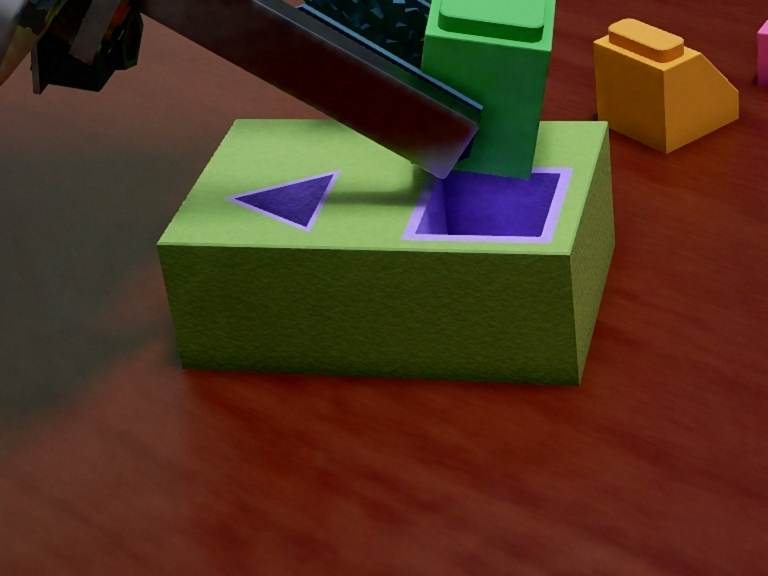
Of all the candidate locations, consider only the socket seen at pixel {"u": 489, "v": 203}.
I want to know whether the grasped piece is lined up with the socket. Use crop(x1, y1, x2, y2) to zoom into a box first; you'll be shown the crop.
crop(290, 0, 670, 380)
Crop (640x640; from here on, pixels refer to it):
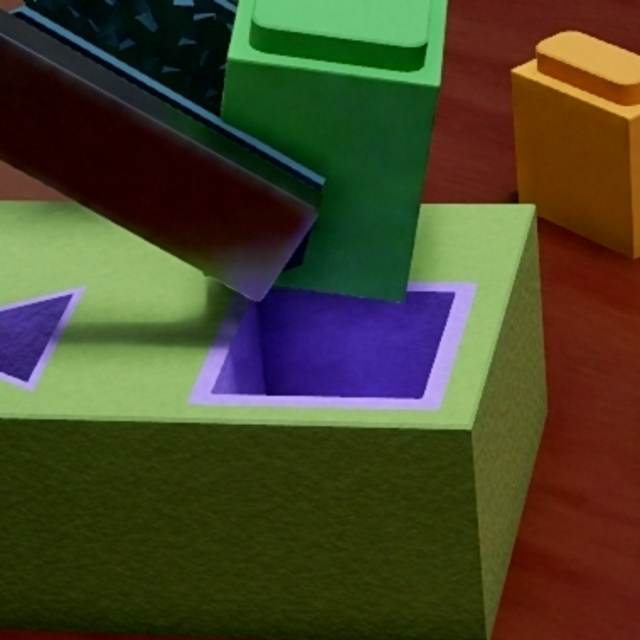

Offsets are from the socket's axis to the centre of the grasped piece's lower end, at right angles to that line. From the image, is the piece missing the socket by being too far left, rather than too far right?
Yes

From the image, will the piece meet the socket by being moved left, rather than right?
No

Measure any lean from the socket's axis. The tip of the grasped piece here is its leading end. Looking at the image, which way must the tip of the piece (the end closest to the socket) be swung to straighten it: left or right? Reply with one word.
right

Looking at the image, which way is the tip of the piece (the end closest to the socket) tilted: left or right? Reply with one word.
left

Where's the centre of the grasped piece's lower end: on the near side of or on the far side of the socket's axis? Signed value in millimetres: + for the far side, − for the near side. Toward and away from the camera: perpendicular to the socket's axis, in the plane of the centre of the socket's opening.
23.9

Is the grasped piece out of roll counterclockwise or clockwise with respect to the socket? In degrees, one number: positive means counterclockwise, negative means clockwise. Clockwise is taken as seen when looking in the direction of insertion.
7

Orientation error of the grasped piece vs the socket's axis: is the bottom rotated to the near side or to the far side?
Far side

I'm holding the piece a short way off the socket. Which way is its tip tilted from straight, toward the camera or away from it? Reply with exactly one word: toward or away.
away

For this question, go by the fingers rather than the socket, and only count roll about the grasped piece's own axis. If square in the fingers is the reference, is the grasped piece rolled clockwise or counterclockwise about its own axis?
Counterclockwise

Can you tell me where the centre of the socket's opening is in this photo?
[335, 342]

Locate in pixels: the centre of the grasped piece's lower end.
[310, 237]

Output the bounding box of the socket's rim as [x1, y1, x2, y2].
[210, 289, 456, 399]

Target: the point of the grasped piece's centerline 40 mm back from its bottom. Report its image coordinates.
[342, 12]

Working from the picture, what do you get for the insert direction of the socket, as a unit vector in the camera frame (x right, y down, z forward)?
[0.12, 0.84, 0.53]

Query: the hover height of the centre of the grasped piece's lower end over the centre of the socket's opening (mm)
5.8 mm

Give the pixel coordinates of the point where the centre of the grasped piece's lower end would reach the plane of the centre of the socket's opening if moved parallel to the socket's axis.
[314, 269]
